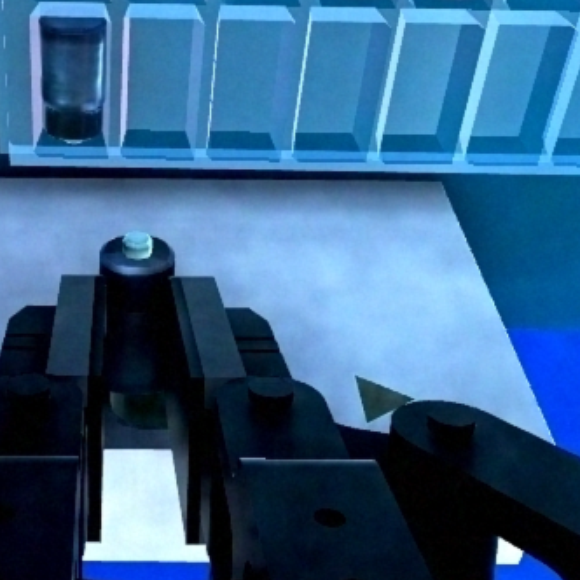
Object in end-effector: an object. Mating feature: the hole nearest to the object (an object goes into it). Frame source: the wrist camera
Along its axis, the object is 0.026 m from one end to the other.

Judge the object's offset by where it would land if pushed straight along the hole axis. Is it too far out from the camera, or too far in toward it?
Too far out from the camera, 1.6 mm.

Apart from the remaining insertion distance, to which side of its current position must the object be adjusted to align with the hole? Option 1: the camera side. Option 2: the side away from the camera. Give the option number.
1

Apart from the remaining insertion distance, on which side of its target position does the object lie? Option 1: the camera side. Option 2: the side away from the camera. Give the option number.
2

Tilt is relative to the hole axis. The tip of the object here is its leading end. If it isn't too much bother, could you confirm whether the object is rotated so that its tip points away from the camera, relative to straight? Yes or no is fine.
No

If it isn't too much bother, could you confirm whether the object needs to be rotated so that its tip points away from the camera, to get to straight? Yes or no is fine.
Yes

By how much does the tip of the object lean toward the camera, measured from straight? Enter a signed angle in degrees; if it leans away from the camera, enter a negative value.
6°

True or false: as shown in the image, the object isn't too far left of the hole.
False
